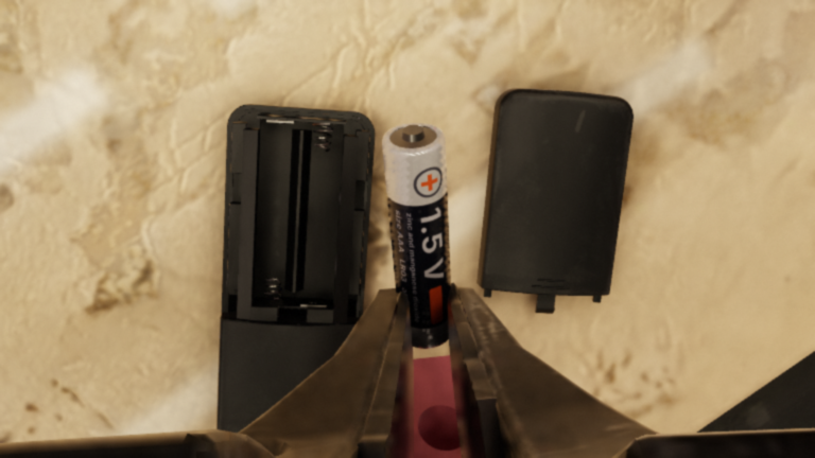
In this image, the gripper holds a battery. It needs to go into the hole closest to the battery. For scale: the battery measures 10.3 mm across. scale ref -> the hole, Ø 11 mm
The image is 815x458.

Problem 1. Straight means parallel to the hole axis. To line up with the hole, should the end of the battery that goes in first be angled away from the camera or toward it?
away
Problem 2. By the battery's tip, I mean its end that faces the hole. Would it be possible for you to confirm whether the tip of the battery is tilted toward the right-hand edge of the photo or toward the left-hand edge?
It is tilted toward the right-hand edge.
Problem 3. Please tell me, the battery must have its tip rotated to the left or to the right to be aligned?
To the left.
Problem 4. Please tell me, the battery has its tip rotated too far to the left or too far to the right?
Too far to the right.
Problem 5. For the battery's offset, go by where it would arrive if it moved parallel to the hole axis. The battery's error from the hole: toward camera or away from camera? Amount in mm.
Away from camera, 4 mm.
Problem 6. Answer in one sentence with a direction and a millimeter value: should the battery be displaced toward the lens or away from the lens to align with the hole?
It should be displaced 4 mm toward the lens.
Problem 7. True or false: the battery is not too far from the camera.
False
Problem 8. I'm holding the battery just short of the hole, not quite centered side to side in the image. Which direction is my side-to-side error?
Leftward.
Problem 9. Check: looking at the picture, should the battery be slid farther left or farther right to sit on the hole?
Farther right
